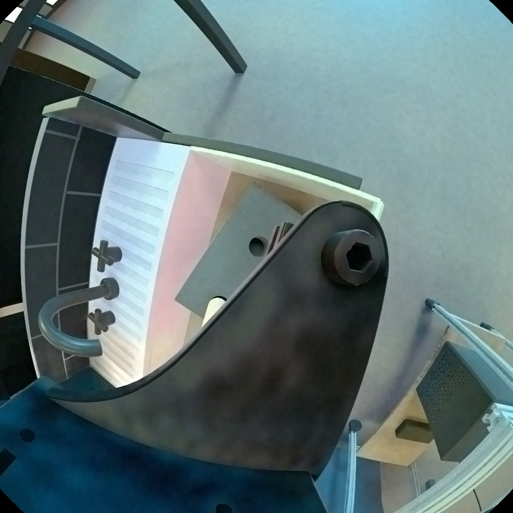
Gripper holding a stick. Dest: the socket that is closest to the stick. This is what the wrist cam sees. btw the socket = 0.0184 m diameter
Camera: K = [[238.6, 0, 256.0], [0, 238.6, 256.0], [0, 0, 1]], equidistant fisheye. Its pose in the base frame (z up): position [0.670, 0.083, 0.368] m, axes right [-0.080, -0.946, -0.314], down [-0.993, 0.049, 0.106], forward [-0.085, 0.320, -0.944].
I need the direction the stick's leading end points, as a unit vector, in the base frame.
[-0.07, 0.45, -0.89]
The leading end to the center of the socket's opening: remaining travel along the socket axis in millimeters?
Unclear when looking along the axis: about 15 to 37 mm. A side view would settle it.
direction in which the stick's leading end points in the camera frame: [-0.14, -0.01, 0.99]
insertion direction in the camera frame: [-0.15, -0.02, 0.99]
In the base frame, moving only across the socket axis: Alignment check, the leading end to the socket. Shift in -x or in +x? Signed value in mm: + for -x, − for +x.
4.7
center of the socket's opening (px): (219, 306)
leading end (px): (217, 307)
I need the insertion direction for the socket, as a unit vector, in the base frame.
[-0.05, 0.46, -0.89]
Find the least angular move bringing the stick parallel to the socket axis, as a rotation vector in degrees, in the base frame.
[0, -1, 0]
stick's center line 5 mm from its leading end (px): (217, 308)
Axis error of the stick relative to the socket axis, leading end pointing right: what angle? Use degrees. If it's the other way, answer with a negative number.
1
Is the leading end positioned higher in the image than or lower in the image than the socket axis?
higher
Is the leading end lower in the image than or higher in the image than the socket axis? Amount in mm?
4.7 mm higher
